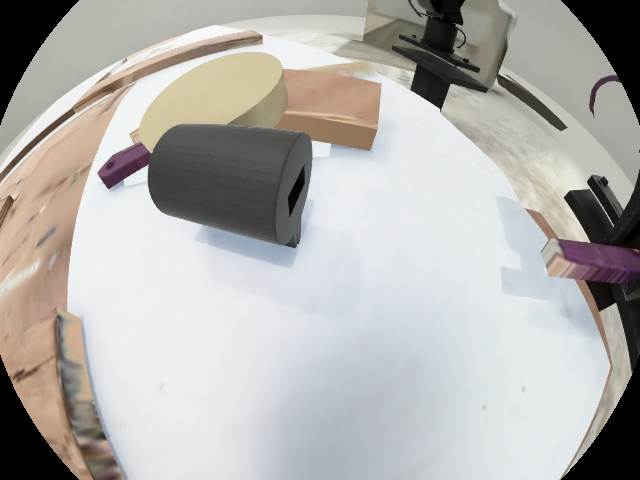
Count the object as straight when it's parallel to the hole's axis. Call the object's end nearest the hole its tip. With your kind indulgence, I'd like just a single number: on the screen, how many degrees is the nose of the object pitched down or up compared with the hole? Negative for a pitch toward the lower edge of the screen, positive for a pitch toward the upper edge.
-9.4°
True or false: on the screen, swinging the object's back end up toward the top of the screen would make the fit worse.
True
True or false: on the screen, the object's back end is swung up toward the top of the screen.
True
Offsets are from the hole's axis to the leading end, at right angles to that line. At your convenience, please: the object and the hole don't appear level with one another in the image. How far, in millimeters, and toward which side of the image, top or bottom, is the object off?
Toward the top, 1.7 mm
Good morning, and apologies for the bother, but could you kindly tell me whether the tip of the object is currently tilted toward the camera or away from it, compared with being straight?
Away
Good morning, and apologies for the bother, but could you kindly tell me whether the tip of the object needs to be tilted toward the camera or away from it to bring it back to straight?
Toward
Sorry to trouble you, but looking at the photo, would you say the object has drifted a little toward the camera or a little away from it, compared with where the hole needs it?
toward
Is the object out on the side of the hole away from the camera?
No
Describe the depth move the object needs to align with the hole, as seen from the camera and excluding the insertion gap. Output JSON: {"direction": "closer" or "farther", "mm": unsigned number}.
{"direction": "farther", "mm": 2.5}
